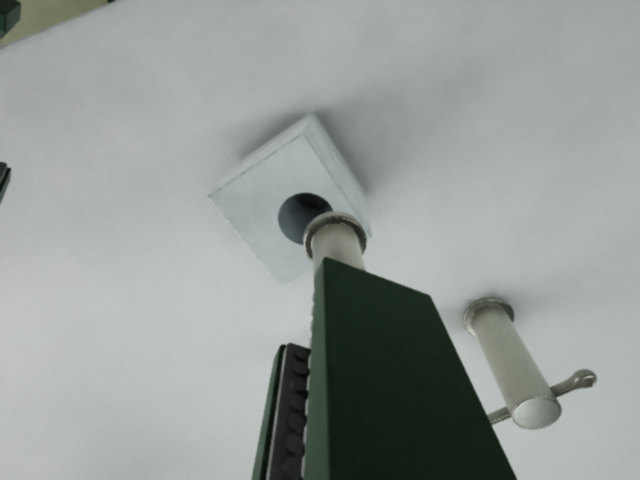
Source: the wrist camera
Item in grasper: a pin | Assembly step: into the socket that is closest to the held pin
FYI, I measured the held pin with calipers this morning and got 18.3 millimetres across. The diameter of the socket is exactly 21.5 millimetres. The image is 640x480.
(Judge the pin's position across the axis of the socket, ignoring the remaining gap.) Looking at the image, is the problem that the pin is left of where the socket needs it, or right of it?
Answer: It's right of it.
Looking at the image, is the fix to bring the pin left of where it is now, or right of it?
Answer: The fix is to bring it left.
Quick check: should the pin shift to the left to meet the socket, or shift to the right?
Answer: It should shift to the left.
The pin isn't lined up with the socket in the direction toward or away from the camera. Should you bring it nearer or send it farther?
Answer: Farther
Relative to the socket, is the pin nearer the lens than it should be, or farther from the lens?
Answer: Nearer
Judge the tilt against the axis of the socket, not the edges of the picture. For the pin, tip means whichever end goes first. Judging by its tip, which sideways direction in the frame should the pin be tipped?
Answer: Right
